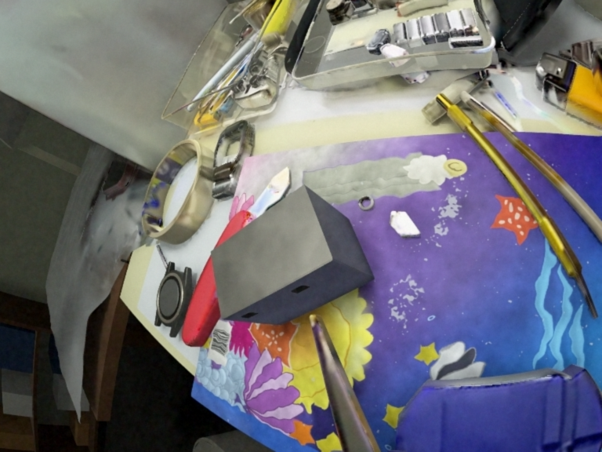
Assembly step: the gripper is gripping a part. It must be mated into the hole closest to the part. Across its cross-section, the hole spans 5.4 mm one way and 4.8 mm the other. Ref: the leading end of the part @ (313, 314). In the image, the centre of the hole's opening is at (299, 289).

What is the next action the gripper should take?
Tilt the part's tail end 10.6° away from the viewer, pivoting on its leading end. Roll it 2.2° clockwise, as seen from its tail end. Move the part 2 mm to the left and 5 mm away from the viewer. Then guide it straight in.
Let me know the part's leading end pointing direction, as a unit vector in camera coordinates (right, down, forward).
[-0.27, -0.69, 0.67]
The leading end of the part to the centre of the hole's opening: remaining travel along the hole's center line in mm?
11 mm
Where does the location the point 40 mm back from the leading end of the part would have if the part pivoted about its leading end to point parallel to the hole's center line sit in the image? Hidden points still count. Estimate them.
(355, 439)
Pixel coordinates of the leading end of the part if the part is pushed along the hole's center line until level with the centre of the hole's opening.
(303, 282)
